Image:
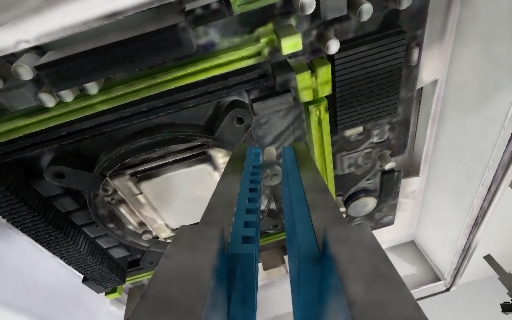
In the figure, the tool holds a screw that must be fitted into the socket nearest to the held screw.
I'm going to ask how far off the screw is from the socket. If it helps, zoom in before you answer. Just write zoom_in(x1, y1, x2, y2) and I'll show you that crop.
zoom_in(210, 90, 340, 220)
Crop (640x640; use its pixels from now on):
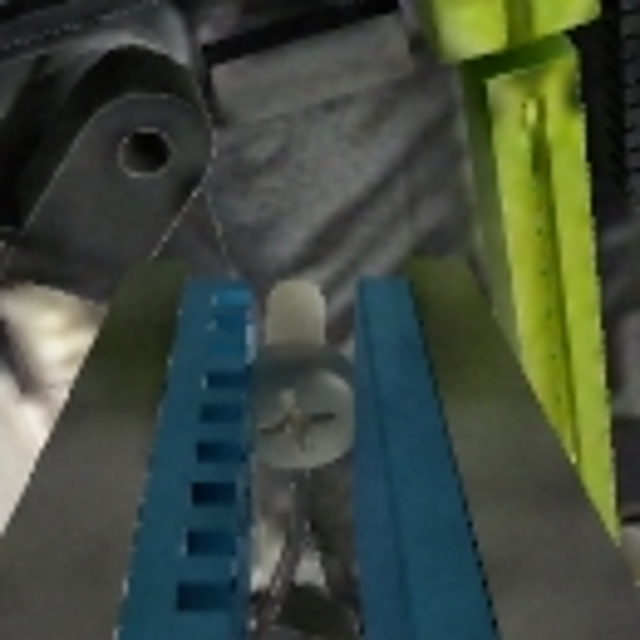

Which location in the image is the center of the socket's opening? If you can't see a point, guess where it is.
(146, 154)

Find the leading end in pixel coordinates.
(295, 300)

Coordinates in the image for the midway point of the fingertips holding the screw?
(296, 393)

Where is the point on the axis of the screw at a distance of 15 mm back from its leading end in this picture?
(296, 420)

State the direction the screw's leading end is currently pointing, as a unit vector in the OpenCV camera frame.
[0.04, -0.51, 0.86]

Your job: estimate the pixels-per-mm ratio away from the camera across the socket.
10.1

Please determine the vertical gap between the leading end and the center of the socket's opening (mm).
24 mm

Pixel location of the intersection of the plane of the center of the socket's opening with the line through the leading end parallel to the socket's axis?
(235, 119)

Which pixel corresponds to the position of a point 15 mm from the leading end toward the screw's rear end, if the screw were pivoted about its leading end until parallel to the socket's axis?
(345, 450)

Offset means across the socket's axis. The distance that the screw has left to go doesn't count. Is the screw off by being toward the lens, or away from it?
Toward the lens, 1 mm.

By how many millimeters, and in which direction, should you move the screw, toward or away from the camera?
1 mm away from the camera

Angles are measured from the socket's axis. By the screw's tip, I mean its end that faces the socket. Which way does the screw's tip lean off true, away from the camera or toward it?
Away

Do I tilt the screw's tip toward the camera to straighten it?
Yes.

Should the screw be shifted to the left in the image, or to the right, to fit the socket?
It should be shifted to the left.

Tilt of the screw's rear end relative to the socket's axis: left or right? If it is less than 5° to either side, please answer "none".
left

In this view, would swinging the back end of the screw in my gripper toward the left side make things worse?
Yes
